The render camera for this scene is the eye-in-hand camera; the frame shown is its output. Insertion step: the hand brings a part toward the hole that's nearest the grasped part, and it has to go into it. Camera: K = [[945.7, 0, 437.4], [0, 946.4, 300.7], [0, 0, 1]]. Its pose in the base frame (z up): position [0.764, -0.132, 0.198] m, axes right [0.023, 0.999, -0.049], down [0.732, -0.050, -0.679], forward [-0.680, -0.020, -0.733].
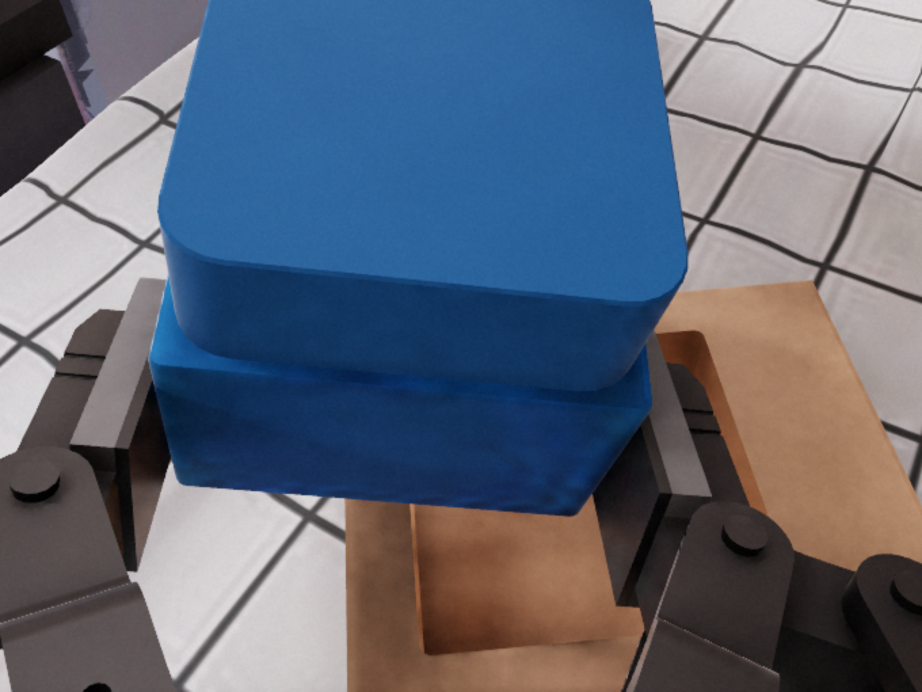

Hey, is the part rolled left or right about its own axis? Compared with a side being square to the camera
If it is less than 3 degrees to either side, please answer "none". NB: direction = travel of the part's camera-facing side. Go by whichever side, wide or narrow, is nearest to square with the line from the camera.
right
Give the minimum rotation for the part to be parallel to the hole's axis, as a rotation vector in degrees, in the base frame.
[10, -9, 0]
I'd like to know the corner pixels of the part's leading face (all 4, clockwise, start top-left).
(235, 171), (563, 207), (581, 518), (173, 485)
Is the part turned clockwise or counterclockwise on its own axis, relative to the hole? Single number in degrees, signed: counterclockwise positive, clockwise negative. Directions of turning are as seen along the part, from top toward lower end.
-6
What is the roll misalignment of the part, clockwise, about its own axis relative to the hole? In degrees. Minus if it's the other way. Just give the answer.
6
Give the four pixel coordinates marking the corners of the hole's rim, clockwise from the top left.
(400, 356), (701, 329), (805, 619), (419, 656)
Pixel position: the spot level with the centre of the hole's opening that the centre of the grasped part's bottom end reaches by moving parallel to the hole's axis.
(406, 435)
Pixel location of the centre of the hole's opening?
(578, 472)
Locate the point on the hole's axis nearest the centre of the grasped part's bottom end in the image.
(590, 366)
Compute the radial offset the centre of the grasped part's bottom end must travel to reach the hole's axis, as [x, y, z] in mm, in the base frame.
[10.4, 32.8, 0.0]
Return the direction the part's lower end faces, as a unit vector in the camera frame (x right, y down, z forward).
[-0.13, 0.55, 0.82]
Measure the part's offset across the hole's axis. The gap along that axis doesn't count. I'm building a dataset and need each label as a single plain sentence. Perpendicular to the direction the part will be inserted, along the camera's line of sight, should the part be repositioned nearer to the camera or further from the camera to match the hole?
It should be repositioned nearer to the camera.
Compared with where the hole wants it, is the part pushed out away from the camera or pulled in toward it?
Pushed out
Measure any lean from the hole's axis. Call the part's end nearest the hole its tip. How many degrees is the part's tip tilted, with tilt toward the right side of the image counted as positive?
-11°
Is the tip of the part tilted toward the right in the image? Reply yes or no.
no
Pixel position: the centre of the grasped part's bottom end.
(393, 329)
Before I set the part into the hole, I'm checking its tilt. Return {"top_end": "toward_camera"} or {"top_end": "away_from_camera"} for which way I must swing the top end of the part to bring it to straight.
{"top_end": "away_from_camera"}
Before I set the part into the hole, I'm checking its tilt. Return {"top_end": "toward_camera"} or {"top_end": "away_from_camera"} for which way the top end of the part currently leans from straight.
{"top_end": "toward_camera"}
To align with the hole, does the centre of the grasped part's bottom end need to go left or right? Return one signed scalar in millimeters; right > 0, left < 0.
33
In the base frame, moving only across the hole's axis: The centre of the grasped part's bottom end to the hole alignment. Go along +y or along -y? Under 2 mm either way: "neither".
+y
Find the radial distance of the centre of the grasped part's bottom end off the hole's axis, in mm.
34
